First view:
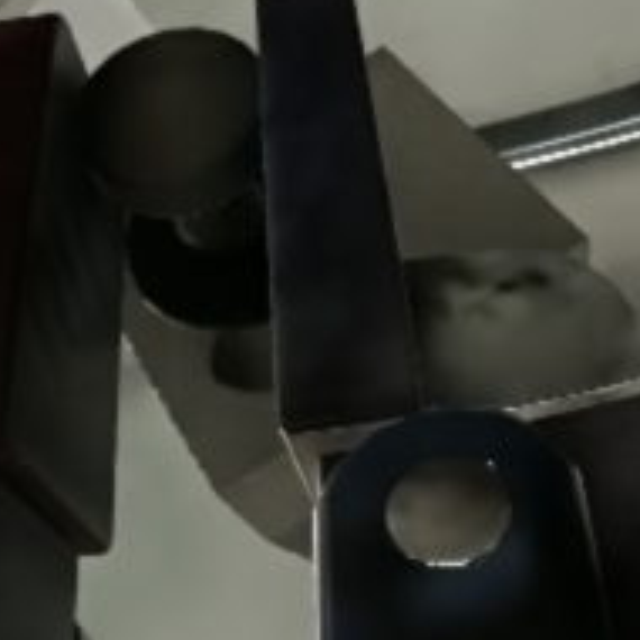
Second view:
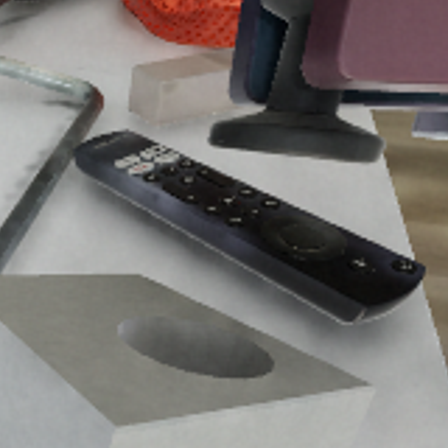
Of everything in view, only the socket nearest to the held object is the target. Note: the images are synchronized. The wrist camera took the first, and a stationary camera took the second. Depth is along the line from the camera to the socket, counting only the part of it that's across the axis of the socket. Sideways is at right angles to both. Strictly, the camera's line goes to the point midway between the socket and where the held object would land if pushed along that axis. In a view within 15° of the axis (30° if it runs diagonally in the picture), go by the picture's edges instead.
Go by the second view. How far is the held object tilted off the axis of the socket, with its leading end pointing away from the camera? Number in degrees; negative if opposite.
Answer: 0
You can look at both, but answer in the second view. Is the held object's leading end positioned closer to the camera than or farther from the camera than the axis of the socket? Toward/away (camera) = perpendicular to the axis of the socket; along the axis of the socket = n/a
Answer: Farther
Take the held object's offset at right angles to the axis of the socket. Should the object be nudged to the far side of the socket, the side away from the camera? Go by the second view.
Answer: No
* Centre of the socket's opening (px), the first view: (269, 309)
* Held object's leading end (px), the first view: (235, 242)
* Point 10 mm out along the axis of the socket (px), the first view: (249, 271)
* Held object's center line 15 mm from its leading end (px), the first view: (191, 151)
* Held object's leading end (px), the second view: (287, 155)
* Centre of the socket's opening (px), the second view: (192, 343)
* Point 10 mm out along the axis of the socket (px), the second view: (211, 276)
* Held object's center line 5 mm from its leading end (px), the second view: (299, 114)
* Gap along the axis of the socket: 26 mm
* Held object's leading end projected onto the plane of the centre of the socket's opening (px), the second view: (229, 342)
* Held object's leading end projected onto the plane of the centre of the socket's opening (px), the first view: (293, 352)
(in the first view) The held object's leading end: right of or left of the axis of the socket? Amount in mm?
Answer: 0 mm
